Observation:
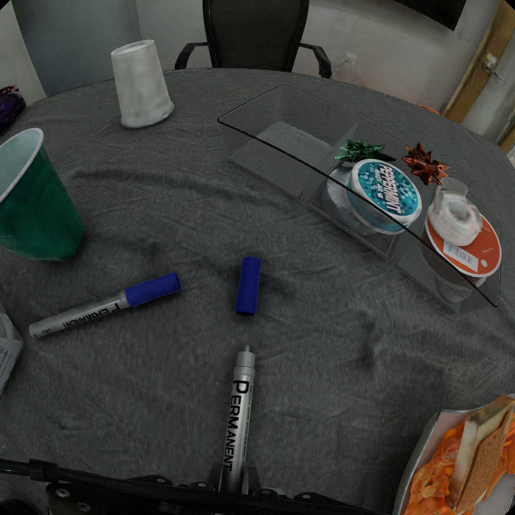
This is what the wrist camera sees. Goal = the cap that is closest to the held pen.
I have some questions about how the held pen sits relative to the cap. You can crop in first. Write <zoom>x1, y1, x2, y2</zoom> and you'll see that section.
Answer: <zoom>200, 290, 310, 400</zoom>
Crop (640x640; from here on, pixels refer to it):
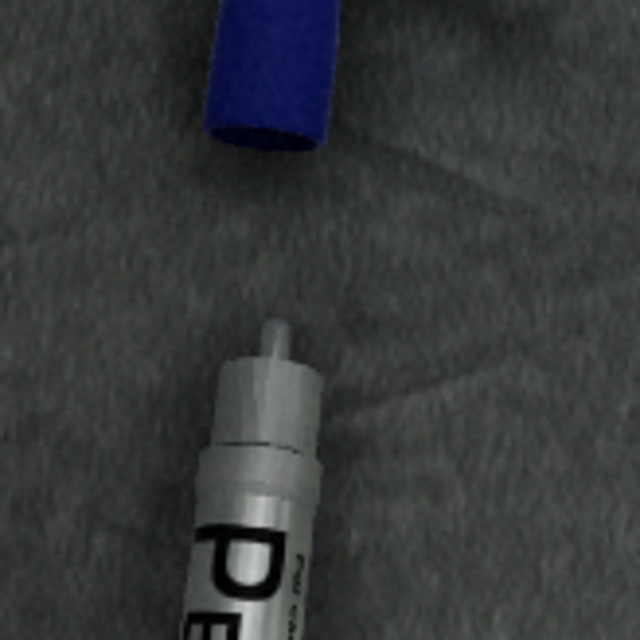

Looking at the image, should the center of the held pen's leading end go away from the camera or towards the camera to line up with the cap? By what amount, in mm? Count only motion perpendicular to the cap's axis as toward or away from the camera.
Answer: Hard to tell from this view: somewhere between 3.0 mm towards and 8.0 mm away. A closer look or another angle would help.

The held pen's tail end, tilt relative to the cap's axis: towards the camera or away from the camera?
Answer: towards

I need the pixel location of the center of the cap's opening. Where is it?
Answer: [263, 139]

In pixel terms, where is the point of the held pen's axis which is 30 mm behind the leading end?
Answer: [252, 543]

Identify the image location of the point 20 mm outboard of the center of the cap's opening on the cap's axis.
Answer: [244, 286]

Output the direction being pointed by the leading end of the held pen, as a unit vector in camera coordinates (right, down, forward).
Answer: [0.09, -0.75, 0.66]

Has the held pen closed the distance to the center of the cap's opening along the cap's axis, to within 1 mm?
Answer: no

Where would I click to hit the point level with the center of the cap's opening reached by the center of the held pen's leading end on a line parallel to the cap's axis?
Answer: [299, 141]
